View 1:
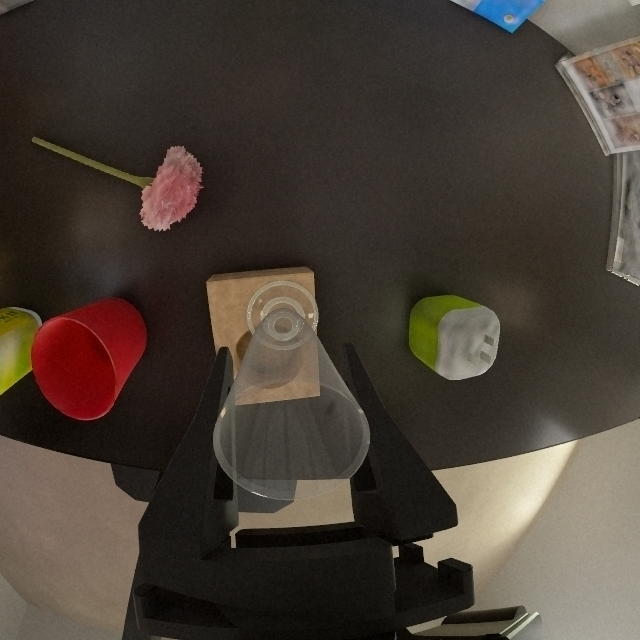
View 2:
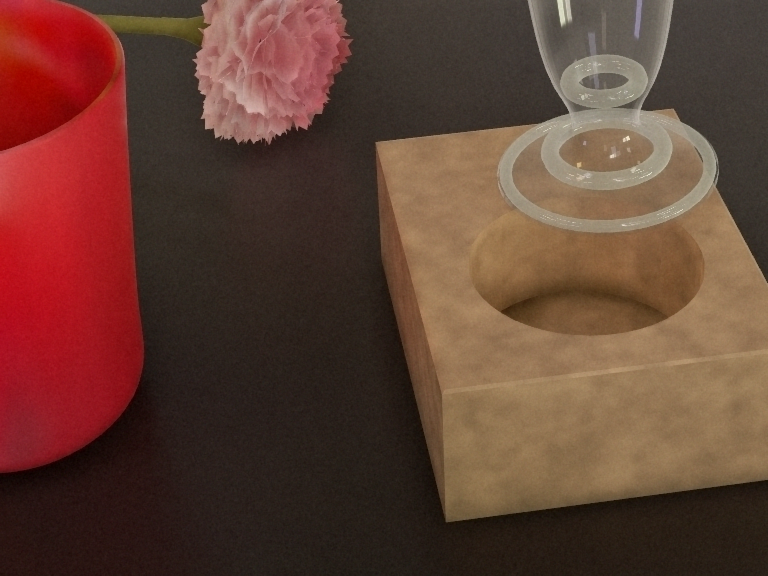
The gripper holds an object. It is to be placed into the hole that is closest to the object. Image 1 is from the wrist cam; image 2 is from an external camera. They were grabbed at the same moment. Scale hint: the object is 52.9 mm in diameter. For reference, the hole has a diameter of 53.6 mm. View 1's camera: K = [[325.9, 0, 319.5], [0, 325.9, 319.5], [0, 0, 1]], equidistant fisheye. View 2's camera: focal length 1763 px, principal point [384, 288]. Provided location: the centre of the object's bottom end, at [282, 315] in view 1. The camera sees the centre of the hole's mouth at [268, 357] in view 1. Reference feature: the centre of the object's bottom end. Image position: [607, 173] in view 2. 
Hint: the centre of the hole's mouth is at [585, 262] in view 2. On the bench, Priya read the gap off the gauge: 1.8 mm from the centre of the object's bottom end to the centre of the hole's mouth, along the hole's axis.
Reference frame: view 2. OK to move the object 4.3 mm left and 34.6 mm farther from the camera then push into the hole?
Not yet. That move goes the wrong way. Tilt the object's back end 3 degrees right, pivoting on its leading end. Move the object 4.3 mm left and 34.6 mm closer to the camera. Then guide it straight in.
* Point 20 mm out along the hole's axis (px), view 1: [270, 368]
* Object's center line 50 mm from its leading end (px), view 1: [284, 338]
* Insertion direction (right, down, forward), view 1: [-0.19, -0.28, 0.94]
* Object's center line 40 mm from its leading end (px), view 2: [602, 27]
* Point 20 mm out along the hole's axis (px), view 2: [587, 189]
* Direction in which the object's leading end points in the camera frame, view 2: [0.10, 0.79, 0.60]
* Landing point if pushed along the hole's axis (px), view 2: [606, 179]
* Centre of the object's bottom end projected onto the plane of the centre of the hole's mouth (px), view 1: [282, 315]
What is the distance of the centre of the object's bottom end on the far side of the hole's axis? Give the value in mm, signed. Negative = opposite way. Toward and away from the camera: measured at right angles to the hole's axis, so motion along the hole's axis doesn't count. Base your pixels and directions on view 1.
-31.2
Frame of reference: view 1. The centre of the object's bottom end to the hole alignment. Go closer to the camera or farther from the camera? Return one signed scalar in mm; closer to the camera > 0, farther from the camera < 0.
-31.2
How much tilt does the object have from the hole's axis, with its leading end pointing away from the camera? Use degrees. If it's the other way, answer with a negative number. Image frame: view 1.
1
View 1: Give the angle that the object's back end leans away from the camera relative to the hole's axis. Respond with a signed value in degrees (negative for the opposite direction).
-1
